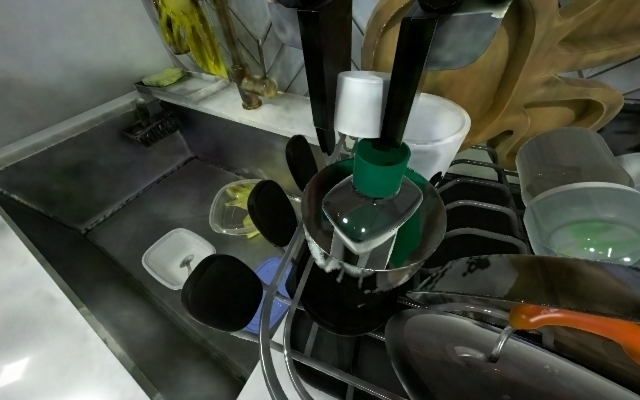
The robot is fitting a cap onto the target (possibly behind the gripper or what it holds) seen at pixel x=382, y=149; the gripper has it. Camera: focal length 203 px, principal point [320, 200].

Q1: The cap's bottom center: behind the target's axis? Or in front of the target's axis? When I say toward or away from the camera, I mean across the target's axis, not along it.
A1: behind
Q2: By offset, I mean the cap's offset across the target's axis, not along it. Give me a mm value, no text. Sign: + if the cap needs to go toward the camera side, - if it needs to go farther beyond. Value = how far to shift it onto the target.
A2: 9.8
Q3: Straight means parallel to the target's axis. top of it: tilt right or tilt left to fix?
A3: left
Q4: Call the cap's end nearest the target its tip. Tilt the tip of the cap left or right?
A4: Right
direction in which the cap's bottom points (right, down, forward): [-0.04, 0.78, 0.62]
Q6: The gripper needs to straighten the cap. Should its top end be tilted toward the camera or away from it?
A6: toward
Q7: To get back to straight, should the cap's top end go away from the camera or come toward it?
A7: Toward
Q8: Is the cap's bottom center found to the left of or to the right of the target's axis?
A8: left
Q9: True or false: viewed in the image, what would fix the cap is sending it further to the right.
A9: True
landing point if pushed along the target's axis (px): [361, 133]
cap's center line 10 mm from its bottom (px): [367, 100]
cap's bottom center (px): [362, 127]
